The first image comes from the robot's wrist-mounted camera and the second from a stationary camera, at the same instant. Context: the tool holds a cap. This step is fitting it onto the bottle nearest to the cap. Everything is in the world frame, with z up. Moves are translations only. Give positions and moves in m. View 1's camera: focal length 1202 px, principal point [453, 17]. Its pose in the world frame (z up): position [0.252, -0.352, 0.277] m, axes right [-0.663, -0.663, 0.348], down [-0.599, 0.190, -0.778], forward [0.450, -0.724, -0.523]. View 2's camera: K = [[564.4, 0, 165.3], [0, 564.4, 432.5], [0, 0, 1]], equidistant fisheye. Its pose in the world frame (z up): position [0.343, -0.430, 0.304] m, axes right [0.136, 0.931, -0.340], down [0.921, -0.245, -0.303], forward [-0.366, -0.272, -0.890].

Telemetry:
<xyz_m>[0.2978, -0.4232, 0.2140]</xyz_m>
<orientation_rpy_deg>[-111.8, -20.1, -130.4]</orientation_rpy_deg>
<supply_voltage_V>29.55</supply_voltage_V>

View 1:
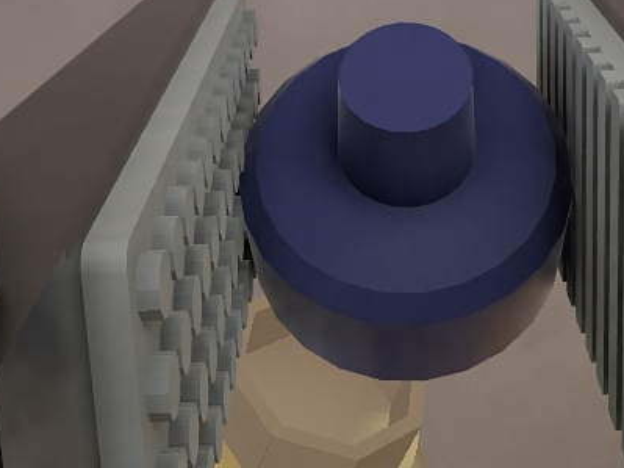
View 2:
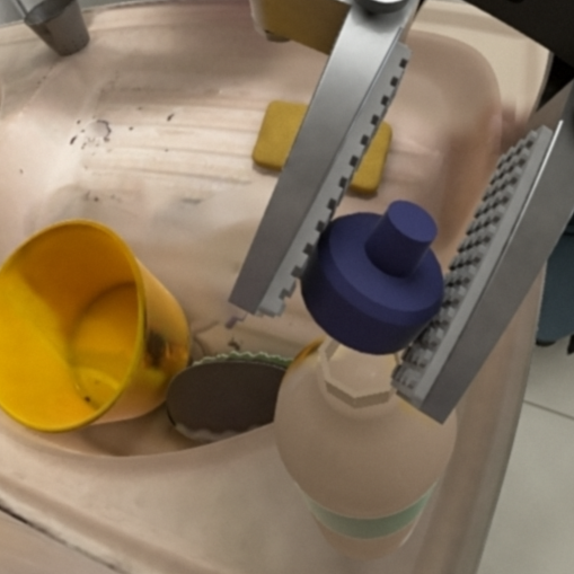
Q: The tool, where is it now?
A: [0.2978, -0.4232, 0.2140]

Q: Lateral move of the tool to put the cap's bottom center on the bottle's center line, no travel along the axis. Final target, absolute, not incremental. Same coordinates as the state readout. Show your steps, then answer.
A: Now at [0.2978, -0.4232, 0.2140]
Move by [0.0021, -0.0014, 0.0000]
x: 0.2978 + 0.0021 = 0.2999
y: -0.4232 - 0.0014 = -0.4246
z: 0.2140 + 0.0000 = 0.2140
Answer: [0.2999, -0.4246, 0.2140]
